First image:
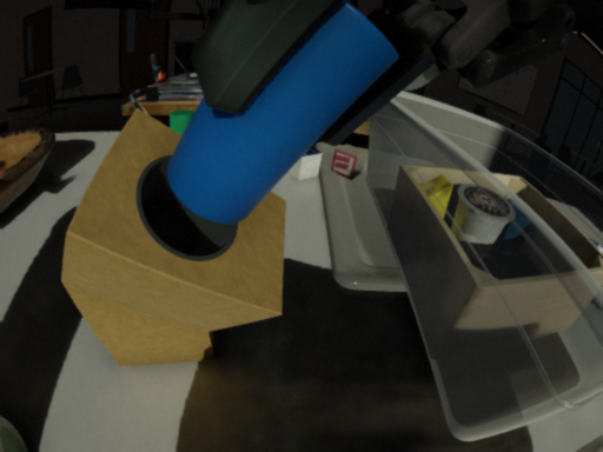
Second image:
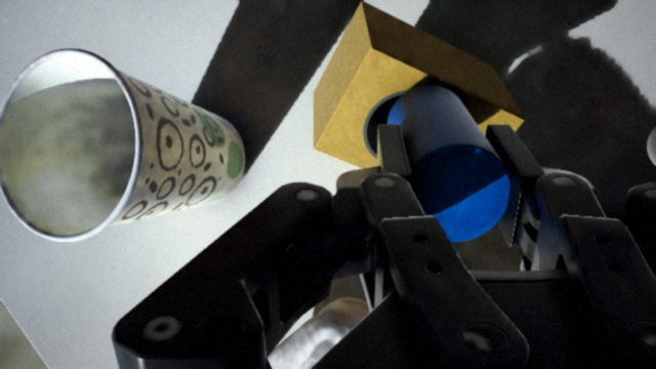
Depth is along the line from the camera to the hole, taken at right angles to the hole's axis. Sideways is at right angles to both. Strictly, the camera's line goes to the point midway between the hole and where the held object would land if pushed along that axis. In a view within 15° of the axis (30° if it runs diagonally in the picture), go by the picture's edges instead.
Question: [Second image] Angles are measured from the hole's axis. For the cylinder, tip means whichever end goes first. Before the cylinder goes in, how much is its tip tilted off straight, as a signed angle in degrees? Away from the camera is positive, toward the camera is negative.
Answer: +11°

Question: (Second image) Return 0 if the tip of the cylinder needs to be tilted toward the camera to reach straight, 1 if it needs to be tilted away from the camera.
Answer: 0

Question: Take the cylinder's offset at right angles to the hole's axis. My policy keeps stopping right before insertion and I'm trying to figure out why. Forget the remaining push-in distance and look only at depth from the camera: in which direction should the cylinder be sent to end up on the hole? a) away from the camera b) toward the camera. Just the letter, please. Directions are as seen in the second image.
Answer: a

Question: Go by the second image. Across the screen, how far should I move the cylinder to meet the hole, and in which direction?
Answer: 7 mm to the left

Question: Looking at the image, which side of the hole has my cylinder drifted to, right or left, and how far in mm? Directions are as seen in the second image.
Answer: Right, 7 mm

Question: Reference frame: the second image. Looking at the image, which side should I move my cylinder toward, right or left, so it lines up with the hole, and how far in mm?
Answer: Left, 7 mm
